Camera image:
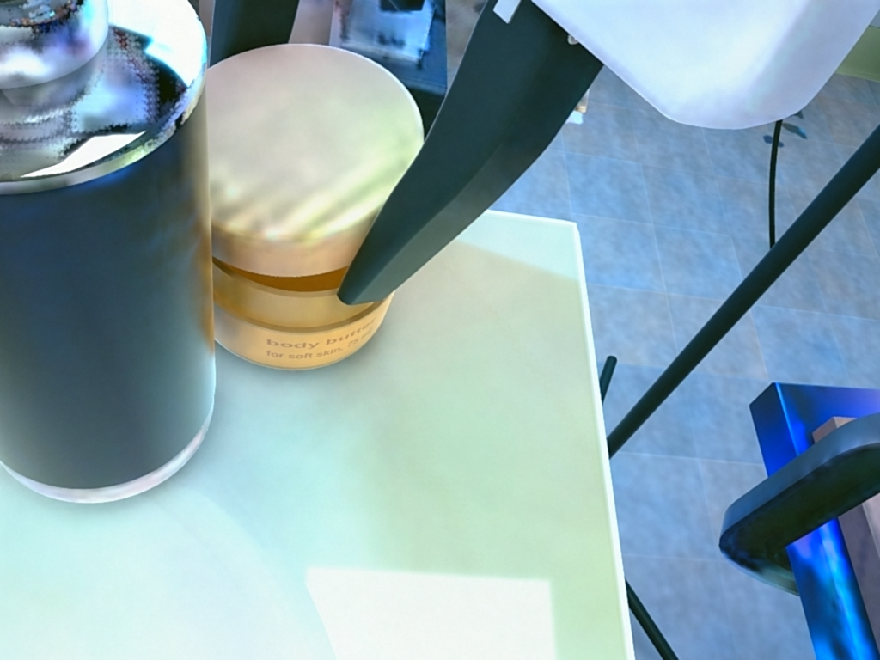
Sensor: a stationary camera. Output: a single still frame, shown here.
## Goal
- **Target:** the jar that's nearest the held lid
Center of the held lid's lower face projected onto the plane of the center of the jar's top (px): (296,201)
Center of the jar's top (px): (299,208)
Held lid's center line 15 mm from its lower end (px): (292,137)
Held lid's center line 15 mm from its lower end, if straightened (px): (302,136)
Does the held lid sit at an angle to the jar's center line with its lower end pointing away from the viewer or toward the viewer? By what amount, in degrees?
Away, 3 deg
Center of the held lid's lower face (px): (299,174)
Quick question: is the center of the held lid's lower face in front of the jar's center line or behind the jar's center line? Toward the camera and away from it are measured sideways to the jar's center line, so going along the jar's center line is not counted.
Behind
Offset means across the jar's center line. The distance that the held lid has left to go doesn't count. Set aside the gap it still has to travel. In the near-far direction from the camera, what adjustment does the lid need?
Move it nearer the camera.
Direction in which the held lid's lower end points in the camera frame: [-0.02, 0.51, 0.86]
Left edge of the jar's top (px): (186,194)
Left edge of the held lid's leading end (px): (173,173)
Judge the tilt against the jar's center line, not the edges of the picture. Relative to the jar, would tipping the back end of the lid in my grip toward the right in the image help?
Yes
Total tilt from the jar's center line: 11 deg
